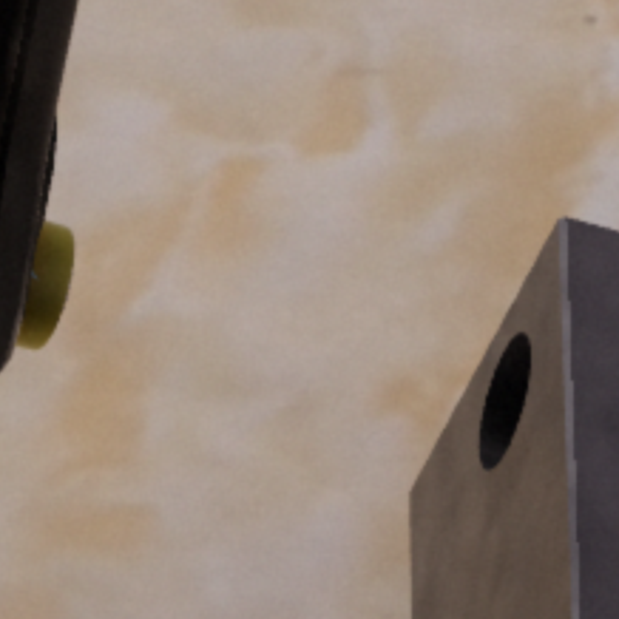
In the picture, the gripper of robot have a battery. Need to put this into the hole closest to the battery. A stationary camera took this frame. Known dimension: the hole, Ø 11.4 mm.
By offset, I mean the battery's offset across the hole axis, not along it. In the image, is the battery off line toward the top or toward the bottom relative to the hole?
Toward the bottom

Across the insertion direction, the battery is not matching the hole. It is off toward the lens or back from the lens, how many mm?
Toward the lens, 8 mm.

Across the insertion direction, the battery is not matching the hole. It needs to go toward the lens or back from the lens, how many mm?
Back from the lens, 8 mm.
